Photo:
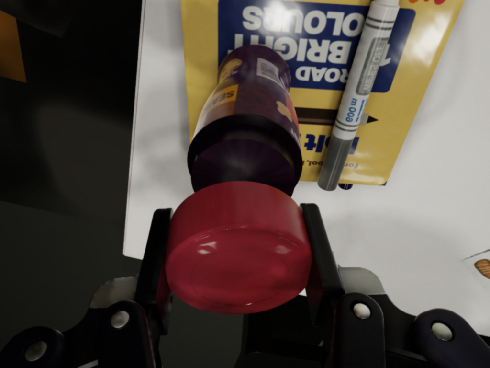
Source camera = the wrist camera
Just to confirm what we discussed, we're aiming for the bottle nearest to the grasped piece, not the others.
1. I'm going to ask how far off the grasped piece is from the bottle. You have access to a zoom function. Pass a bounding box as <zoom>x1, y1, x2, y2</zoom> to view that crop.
<zoom>130, 110, 370, 350</zoom>
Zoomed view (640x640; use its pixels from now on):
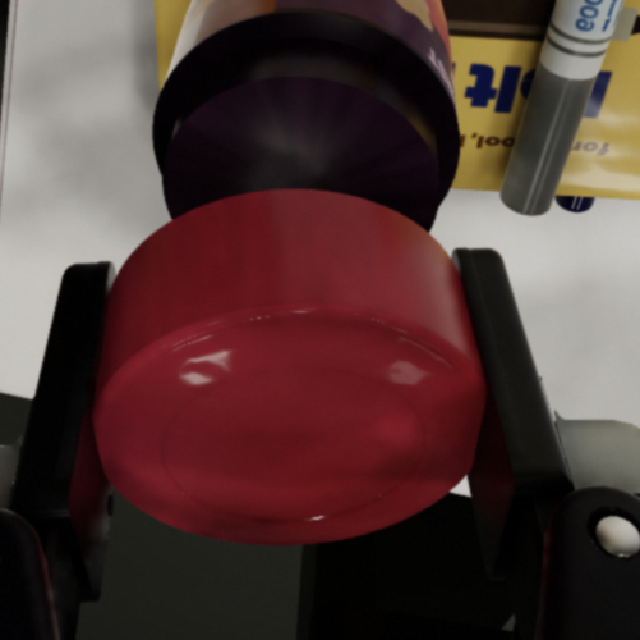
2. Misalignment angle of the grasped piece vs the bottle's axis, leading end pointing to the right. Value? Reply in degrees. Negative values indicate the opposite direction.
-7
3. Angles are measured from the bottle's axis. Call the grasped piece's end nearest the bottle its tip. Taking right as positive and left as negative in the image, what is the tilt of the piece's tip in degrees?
-7°
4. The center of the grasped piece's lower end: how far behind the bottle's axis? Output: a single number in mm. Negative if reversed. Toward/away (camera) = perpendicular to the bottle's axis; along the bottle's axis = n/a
7.2
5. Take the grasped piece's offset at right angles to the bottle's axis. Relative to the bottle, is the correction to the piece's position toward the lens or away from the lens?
Toward the lens
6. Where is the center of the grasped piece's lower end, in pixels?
(287, 323)
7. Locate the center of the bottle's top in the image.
(300, 196)
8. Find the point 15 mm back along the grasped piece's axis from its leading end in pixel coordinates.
(291, 412)
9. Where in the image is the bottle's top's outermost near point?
(313, 75)
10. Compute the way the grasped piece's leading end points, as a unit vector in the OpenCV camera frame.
[-0.06, -0.65, 0.76]
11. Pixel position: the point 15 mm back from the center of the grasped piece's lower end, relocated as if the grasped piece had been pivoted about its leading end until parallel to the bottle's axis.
(277, 411)
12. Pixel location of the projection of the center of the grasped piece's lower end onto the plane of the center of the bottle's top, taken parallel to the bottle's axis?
(297, 231)
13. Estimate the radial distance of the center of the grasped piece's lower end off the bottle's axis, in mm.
7.2
